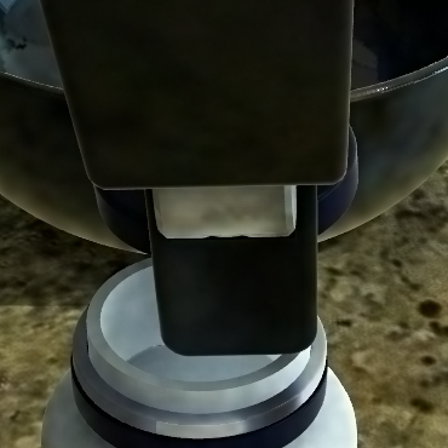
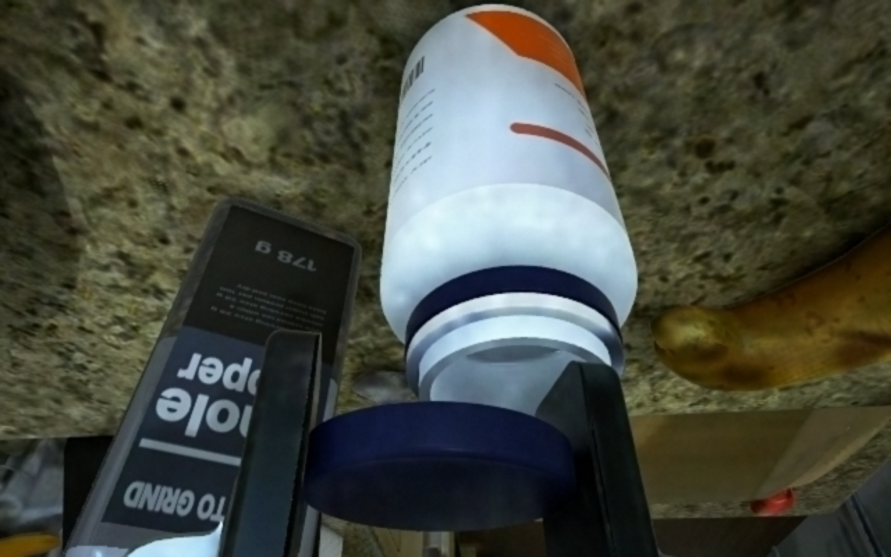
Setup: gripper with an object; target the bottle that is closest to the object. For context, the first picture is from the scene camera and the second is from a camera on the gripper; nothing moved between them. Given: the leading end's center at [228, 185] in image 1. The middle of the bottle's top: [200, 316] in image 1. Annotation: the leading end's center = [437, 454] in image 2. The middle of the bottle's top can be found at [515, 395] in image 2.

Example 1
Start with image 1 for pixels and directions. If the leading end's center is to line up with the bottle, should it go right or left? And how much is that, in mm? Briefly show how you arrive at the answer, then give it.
Leading end at [228, 185], bottle at [200, 316]
Gap along the axis ≈ 13.8 mm
Pushed straight on, it lands at [227, 261]
Its miss has a component of 26.8 px right
Scale that way ≈ 6.65 px/mm
Offset = 26.8 / 6.65 = 4.0 mm
=> 4.0 mm left
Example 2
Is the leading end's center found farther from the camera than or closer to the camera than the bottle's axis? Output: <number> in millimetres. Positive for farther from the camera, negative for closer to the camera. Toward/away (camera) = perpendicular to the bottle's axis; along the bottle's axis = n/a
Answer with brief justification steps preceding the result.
Image 1: leading end at [228, 185], bottle at [200, 316]
Image 2: leading end at [437, 454], bottle at [515, 395]
Let g be the gap along the axis, d the offset away from image 1's camera, and s the offset to the right in image 1
s ≈ 4.0 mm
In image 1 it looks 19.4 mm out along the axis: 0.78 g + 0.62 d - 0.01 s = 19.4
In image 2 it looks -12.1 mm across the axis (right is positive): -0.96 d + 0.29 s = -12.1
Solving: g = 13.9 mm, d = 13.8 mm
=> 13.8
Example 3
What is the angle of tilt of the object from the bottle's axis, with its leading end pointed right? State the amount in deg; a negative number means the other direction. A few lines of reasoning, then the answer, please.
Leading end at [228, 185]
10 mm back along its center line: [220, 127]
If it were straight, that would be at [228, 126]
The difference has a component of 8.2 px left
At about 7.01 px/mm, that's 8.2 / 7.01 = 1.2 mm
Its back end leans asin(1.2 / 10) = 7° that way, so its leading end points right
=> 7
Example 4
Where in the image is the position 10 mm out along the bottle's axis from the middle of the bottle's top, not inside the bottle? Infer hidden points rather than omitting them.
[199, 261]
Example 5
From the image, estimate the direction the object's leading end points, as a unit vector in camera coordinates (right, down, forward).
[0.07, 0.73, 0.68]
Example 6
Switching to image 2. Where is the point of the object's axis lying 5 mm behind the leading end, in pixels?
[436, 490]
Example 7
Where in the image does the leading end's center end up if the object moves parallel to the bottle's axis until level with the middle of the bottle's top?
[438, 375]
